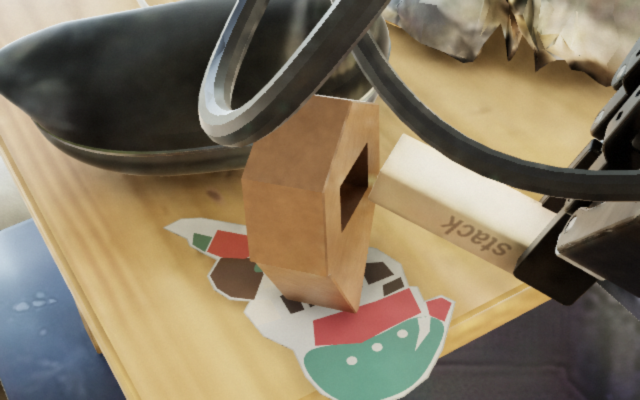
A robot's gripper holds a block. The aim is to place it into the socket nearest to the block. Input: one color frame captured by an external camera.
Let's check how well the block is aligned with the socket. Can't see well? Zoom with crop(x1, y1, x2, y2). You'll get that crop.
crop(270, 0, 590, 320)
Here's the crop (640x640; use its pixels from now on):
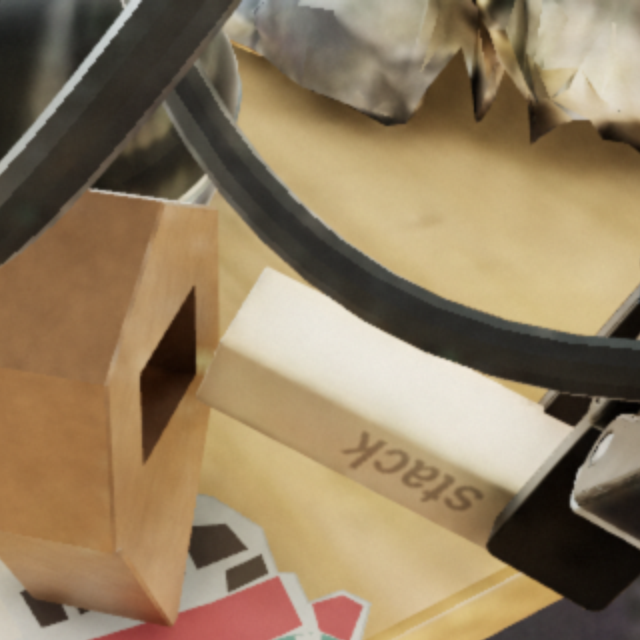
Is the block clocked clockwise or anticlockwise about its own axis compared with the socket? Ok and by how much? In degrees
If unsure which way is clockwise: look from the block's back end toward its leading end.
anticlockwise, 3°
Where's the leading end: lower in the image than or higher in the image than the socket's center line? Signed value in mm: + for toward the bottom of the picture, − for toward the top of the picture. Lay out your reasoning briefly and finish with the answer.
Leading end at [230, 331], socket at [169, 373]
Gap along the axis ≈ 6.0 mm
Pushed straight in, it lands at [197, 326]
Its miss has a component of 51.7 px toward the top of the picture
Scale that way ≈ 5.92 px/mm
Offset = 51.7 / 5.92 = 8.7 mm
=> -8.7
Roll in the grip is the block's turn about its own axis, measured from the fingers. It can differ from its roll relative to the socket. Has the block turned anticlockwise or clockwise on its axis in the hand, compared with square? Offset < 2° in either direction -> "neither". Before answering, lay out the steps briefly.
Across its leading end, its midline runs from [217, 359] to [243, 302]
Square in the fingers, that would run from [219, 357] to [242, 304]
So it's rolled about 6° clockwise
=> clockwise
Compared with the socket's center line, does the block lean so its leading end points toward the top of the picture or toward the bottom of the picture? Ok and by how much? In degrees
up, 18°
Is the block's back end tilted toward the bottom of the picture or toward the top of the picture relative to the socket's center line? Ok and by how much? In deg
down, 18°
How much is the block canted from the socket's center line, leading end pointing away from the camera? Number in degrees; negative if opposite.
-11
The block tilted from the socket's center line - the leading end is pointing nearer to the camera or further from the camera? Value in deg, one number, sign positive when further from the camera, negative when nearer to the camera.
-11
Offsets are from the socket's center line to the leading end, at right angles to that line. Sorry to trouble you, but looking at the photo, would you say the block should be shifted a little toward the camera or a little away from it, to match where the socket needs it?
toward
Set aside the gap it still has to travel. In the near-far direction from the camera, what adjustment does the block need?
Move it nearer the camera.
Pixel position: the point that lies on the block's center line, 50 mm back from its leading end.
[494, 466]
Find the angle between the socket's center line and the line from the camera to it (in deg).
74°
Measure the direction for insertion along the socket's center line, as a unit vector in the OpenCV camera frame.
[-0.94, -0.17, 0.30]
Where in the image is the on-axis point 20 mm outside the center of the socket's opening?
[285, 393]
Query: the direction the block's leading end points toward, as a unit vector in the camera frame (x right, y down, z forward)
[-0.88, -0.46, 0.10]
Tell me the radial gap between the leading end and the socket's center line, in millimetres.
15.0 mm
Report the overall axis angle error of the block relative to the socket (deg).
21°
